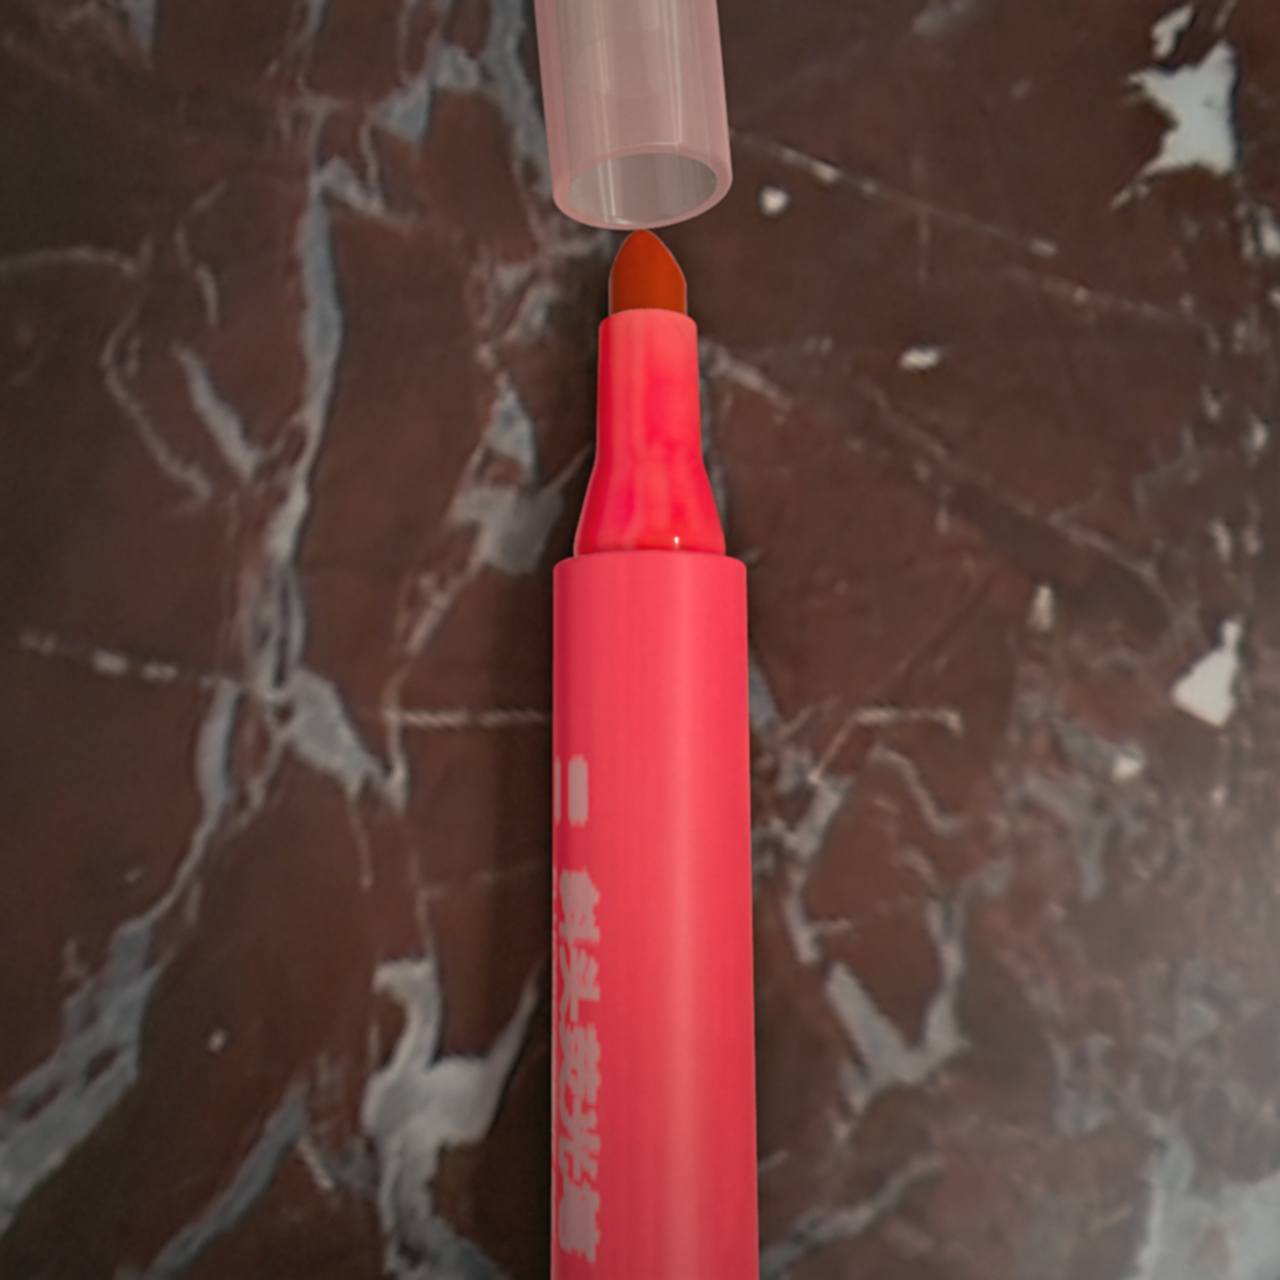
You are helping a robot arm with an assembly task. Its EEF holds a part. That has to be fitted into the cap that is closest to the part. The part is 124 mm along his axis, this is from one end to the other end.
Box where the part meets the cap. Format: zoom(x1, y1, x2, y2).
zoom(330, 0, 870, 540)
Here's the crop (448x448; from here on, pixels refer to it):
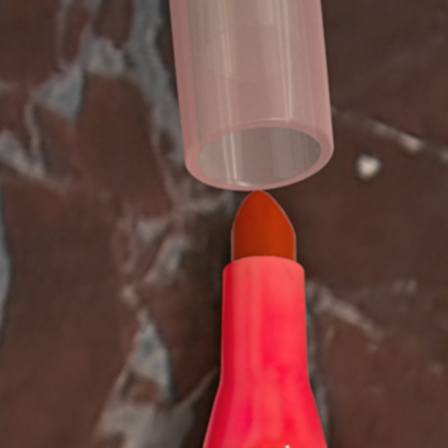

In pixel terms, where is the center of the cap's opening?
(259, 158)

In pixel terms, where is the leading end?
(263, 199)

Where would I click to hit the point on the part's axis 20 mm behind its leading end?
(264, 404)

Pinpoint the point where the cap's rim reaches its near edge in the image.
(256, 129)

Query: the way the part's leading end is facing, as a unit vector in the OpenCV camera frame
[-0.01, -0.99, 0.11]

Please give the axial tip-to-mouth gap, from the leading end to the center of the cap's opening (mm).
4 mm

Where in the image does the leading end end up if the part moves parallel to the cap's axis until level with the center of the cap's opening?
(259, 158)

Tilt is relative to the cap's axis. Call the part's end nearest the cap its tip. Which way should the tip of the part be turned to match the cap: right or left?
Left
